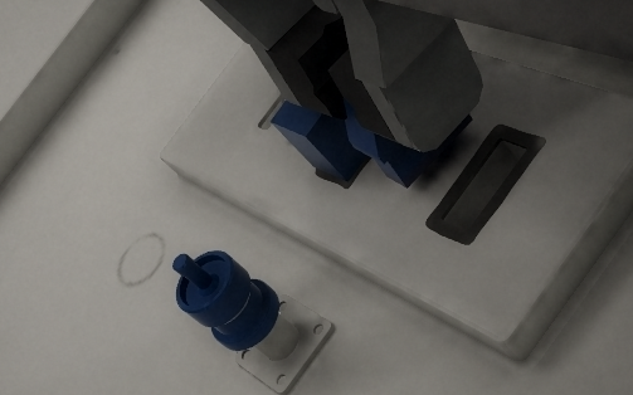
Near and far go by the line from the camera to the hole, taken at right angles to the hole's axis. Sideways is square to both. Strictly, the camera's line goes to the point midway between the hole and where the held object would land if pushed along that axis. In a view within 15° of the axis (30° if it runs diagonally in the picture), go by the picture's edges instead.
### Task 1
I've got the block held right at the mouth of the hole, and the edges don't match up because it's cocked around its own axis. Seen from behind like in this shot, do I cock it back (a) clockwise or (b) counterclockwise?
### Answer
b
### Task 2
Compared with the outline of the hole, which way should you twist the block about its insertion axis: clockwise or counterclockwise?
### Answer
Twist it counterclockwise.
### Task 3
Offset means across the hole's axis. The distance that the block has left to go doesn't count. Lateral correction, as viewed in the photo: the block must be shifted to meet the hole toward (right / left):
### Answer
Right
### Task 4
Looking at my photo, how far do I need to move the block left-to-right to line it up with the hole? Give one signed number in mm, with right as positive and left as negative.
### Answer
+3 mm
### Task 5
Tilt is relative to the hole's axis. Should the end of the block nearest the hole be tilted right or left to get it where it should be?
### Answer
right
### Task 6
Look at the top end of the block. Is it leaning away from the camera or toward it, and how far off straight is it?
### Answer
Away from the camera, 2 degrees
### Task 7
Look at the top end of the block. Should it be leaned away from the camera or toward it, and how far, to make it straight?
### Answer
Toward the camera, 2 degrees
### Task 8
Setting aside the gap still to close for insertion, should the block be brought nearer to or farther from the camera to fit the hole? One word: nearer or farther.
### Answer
nearer
